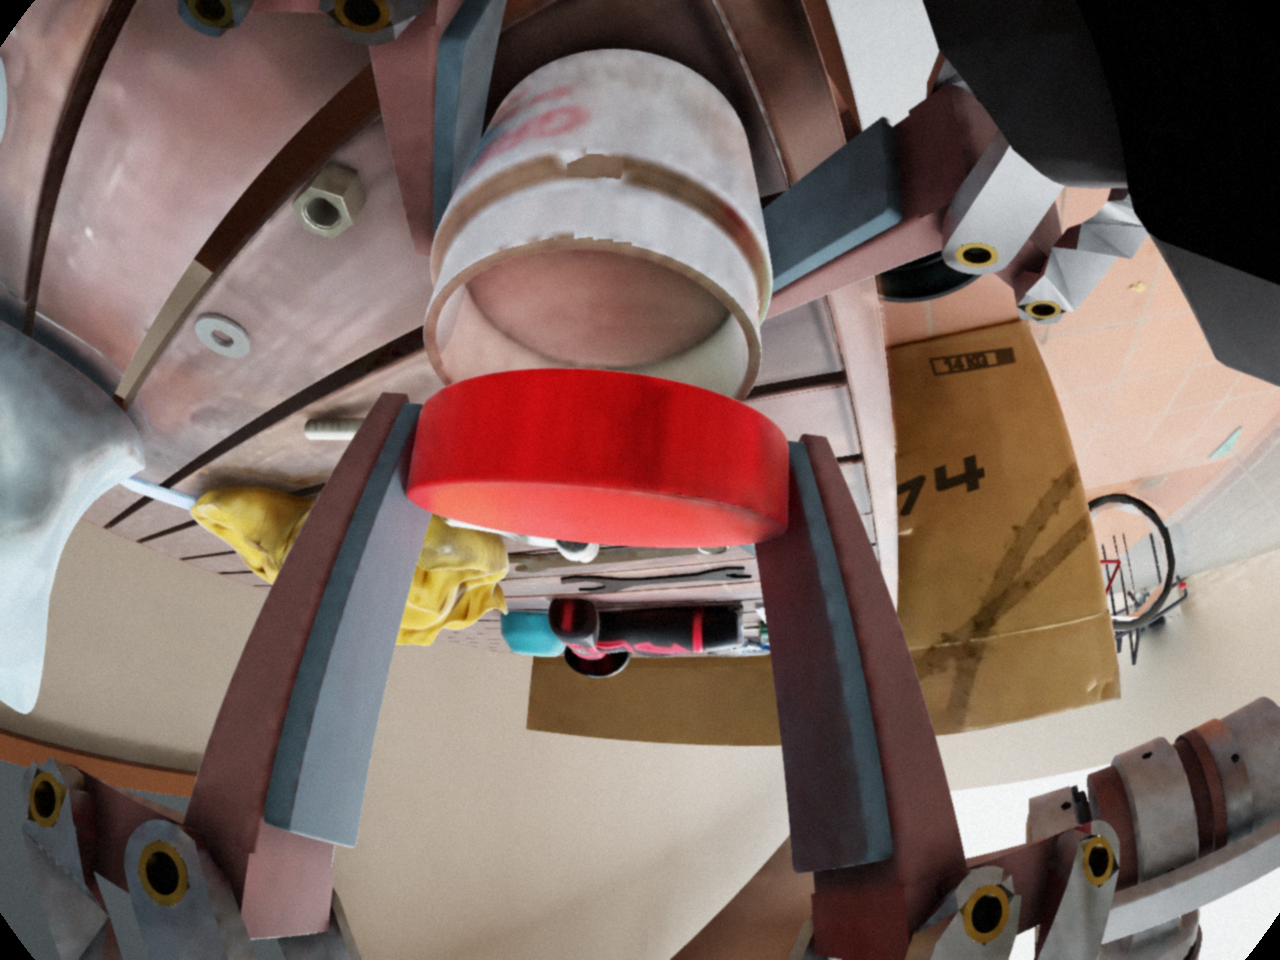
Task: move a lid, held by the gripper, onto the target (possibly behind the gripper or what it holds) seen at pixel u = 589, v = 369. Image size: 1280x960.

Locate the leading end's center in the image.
(603, 444)
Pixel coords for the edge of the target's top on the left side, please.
(425, 357)
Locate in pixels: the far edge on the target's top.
(584, 447)
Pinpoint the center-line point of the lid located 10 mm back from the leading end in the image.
(597, 508)
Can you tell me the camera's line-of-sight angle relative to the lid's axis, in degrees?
73.5°
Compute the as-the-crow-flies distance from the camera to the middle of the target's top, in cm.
8.0 cm
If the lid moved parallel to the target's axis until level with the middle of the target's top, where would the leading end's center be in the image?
(606, 397)
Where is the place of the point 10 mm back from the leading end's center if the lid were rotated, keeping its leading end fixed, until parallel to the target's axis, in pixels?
(598, 505)
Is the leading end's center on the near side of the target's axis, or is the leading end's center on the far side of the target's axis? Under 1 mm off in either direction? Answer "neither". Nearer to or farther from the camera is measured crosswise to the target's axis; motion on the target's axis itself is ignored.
Far side
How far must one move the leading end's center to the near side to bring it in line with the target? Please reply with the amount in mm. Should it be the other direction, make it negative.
7.3
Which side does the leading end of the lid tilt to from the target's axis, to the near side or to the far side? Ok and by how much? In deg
Near side, 11.0°
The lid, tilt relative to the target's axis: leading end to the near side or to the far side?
Near side
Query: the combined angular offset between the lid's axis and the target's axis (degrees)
11.1°
